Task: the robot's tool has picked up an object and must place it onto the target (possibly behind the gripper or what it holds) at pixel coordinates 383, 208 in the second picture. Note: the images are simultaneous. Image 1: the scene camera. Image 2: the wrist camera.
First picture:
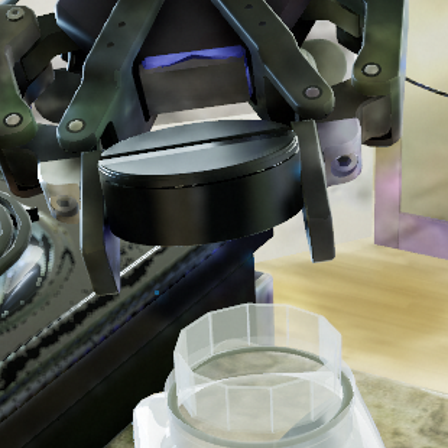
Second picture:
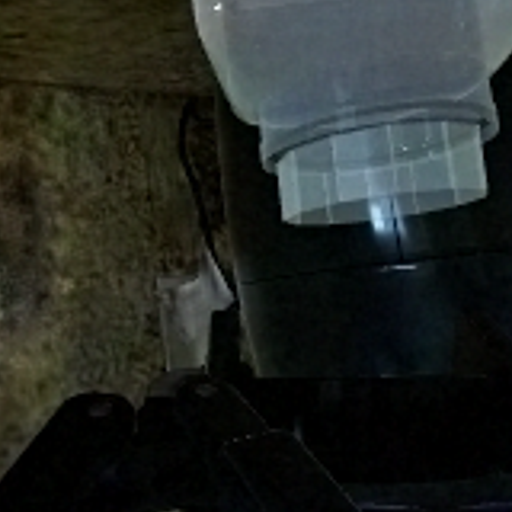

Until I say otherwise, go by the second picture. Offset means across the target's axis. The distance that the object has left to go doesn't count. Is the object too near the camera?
Yes
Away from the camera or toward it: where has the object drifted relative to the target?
Toward it
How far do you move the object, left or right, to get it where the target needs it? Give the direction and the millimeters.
11 mm right
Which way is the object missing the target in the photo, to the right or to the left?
It's missing it to the left.
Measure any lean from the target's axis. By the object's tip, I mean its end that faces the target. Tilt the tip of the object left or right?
Left
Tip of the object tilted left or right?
Right
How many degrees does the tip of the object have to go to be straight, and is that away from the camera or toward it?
8°, toward the camera
